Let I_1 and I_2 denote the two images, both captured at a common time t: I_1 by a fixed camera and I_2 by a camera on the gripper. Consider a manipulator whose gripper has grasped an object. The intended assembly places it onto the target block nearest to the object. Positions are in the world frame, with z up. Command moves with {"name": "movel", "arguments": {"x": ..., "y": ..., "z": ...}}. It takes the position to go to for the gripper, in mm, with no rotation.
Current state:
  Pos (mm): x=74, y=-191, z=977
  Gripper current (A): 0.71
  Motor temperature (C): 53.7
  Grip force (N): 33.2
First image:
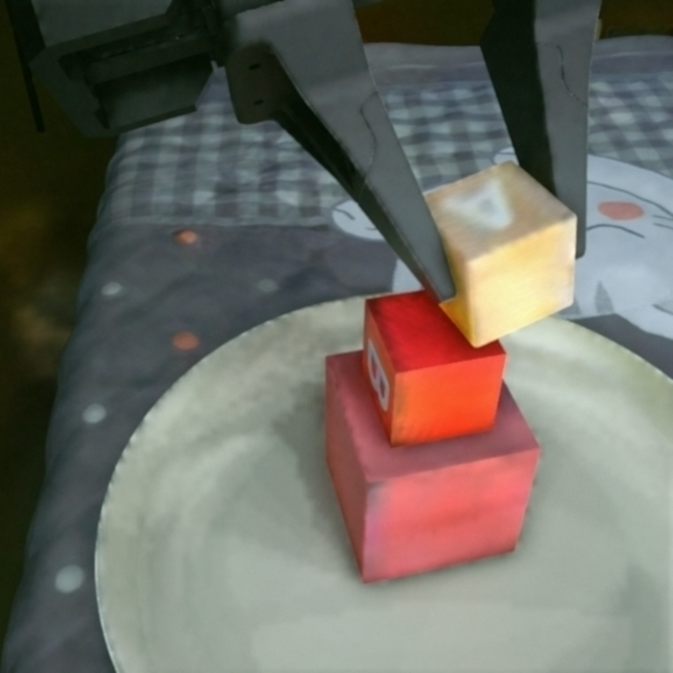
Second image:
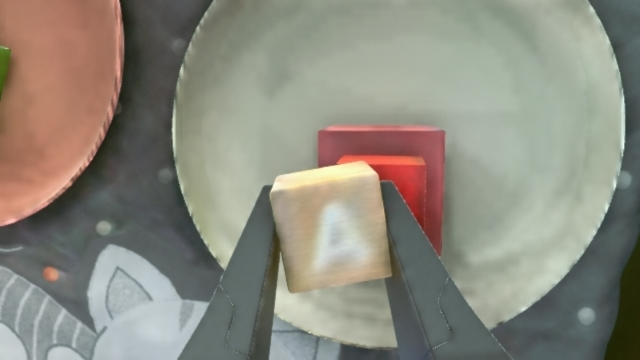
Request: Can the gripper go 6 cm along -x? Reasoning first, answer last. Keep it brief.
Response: Now at x=74, y=-191, z=977
Move by x=-60, y=0, z=0
x: 74 - 60 = 14
y: -191 + 0 = -191
z: 977 + 0 = 977
Answer: {"name": "movel", "arguments": {"x": 14, "y": -191, "z": 977}}
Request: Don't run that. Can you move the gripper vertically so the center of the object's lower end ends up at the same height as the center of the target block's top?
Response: {"name": "movel", "arguments": {"x": 74, "y": -191, "z": 970}}
